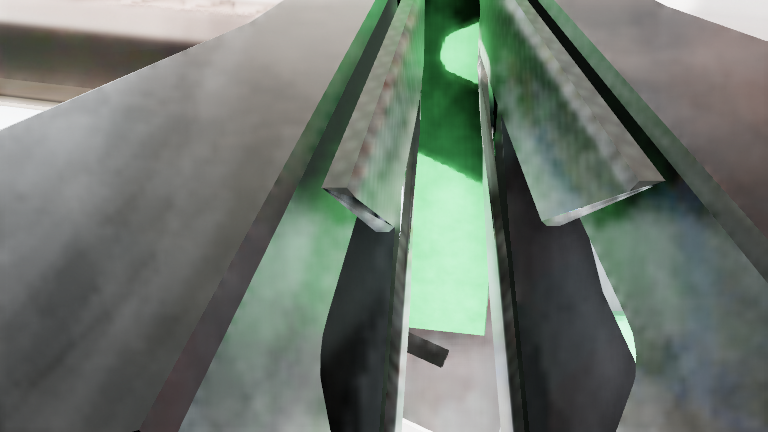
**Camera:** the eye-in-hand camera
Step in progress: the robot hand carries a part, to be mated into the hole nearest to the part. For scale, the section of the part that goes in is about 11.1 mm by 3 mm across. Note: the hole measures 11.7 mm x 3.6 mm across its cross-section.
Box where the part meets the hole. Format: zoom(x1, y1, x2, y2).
zoom(200, 2, 630, 432)
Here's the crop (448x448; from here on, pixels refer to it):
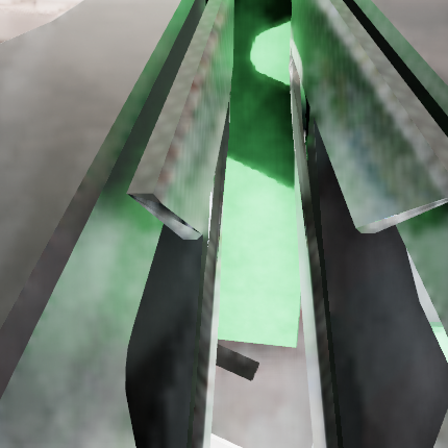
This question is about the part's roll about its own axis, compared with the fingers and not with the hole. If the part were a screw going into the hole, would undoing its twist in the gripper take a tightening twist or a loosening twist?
It would take a loosening twist of 6 degrees.
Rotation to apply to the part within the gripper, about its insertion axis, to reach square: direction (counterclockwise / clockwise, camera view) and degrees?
counterclockwise, 6°
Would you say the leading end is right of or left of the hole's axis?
right
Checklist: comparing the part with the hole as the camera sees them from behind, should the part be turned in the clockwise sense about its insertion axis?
Yes
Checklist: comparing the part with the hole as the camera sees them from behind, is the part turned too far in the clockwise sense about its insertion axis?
No
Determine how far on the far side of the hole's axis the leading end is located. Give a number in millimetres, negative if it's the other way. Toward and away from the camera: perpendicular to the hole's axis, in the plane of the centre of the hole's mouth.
-1.5
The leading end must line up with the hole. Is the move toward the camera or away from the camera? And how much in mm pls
away, 1.5 mm
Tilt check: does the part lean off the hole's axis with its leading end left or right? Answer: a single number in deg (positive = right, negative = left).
13
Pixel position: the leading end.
(257, 335)
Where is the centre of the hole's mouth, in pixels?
(219, 355)
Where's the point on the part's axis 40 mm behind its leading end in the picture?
(264, 91)
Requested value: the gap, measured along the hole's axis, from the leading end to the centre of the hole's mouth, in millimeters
9.6 mm
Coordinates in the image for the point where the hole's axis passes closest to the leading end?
(233, 316)
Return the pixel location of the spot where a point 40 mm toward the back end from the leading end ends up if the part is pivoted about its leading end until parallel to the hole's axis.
(351, 109)
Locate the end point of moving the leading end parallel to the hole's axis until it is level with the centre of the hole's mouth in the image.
(241, 373)
